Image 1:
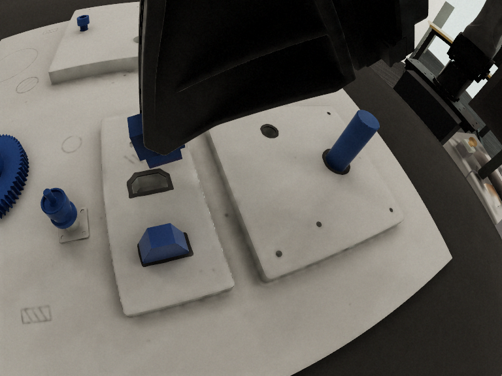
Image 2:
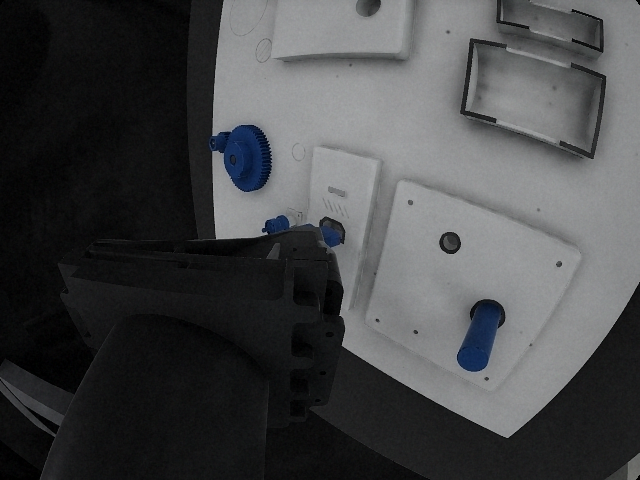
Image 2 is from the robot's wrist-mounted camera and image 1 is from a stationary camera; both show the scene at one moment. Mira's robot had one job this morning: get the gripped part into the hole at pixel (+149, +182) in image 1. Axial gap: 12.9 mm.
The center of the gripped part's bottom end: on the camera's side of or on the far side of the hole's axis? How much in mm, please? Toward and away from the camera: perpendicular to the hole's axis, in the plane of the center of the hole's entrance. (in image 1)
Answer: 4.6 mm to the far side
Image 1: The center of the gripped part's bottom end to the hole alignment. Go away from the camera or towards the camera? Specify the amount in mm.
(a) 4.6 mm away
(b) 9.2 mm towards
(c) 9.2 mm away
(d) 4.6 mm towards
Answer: d
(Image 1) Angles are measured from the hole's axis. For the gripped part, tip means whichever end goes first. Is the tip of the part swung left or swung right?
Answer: It's swung right.
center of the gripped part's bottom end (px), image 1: (164, 157)
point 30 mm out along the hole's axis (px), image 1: (143, 142)
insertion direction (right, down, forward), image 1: [-0.24, 0.53, 0.82]
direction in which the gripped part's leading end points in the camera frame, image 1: [-0.09, 0.48, 0.87]
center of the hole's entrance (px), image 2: (331, 229)
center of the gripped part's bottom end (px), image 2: (331, 234)
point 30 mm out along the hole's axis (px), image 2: (302, 241)
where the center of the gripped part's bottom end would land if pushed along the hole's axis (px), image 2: (343, 228)
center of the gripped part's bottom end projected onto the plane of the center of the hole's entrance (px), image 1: (165, 172)
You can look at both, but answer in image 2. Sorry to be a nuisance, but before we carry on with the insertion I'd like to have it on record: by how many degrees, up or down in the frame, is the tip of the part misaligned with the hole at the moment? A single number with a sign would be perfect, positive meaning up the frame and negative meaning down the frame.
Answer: -6°
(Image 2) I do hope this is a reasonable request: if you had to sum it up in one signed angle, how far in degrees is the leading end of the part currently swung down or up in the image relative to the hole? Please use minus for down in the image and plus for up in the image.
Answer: -6°
